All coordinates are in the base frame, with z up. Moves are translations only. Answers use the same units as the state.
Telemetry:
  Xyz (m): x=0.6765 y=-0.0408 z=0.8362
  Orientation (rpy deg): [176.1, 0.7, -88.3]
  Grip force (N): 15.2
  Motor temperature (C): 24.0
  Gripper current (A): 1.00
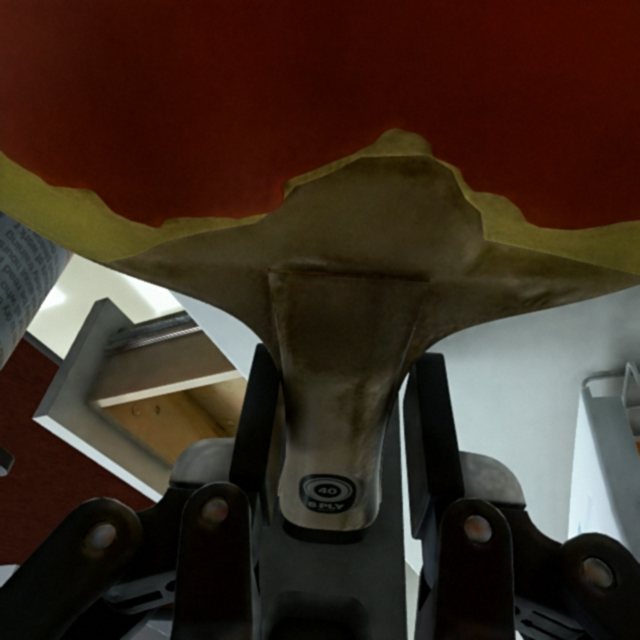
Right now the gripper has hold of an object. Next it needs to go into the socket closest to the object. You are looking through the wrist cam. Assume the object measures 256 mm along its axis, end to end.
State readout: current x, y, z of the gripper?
x=0.6765 y=-0.0408 z=0.8362
